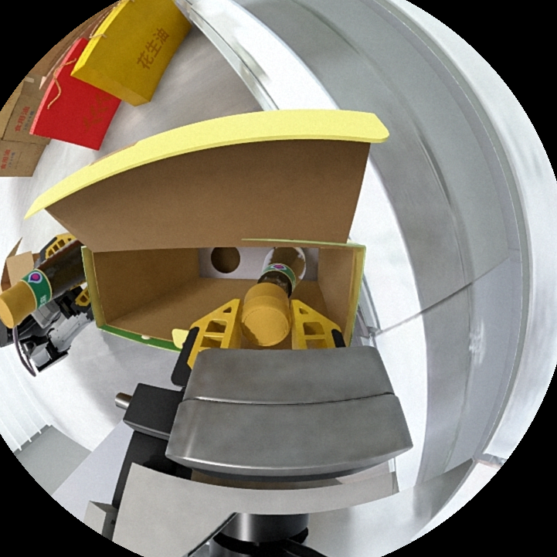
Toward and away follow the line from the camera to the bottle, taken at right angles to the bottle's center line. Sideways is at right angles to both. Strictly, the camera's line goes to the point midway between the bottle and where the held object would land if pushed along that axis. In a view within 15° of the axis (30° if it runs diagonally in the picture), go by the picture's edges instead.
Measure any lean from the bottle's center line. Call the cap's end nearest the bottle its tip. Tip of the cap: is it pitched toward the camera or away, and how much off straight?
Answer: Toward, 3°

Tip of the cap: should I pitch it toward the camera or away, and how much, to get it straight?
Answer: Away, 3°

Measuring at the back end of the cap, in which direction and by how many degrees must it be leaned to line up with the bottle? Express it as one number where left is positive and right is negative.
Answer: +10°
